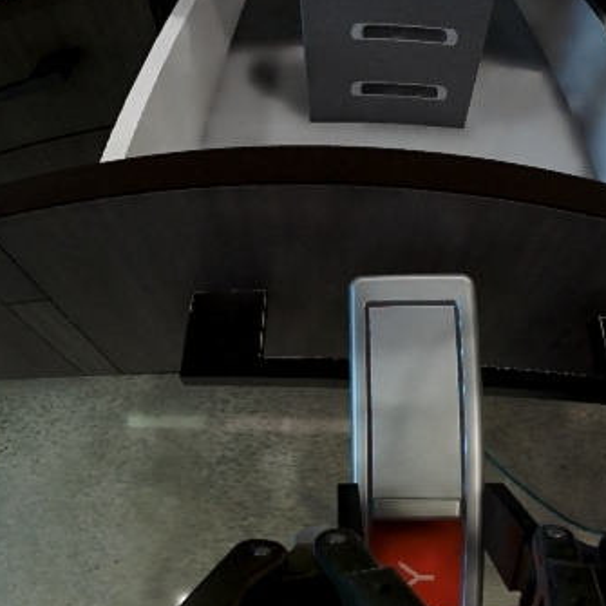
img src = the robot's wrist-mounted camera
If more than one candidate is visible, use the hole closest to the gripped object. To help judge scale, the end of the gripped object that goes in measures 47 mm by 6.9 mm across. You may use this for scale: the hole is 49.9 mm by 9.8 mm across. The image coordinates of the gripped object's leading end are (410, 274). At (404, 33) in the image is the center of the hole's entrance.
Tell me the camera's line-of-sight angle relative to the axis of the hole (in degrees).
28 deg
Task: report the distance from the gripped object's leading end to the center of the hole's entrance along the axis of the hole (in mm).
180.6 mm
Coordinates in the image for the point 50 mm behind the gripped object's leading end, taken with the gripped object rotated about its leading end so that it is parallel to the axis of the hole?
(417, 400)
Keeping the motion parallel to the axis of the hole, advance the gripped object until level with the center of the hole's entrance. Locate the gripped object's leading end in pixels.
(387, 37)
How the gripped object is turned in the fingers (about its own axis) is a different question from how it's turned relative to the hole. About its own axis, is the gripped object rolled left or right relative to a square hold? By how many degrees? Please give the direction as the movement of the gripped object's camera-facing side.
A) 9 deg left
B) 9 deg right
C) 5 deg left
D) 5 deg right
A
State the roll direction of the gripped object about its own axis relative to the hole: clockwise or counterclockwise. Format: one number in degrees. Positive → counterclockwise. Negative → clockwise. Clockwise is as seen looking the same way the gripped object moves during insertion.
7
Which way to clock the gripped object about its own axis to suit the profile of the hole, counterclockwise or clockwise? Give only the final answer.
Clockwise
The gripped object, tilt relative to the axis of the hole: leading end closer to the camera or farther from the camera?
Closer
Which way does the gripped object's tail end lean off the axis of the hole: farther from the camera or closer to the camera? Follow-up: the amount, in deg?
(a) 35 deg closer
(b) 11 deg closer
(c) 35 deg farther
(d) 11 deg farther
d
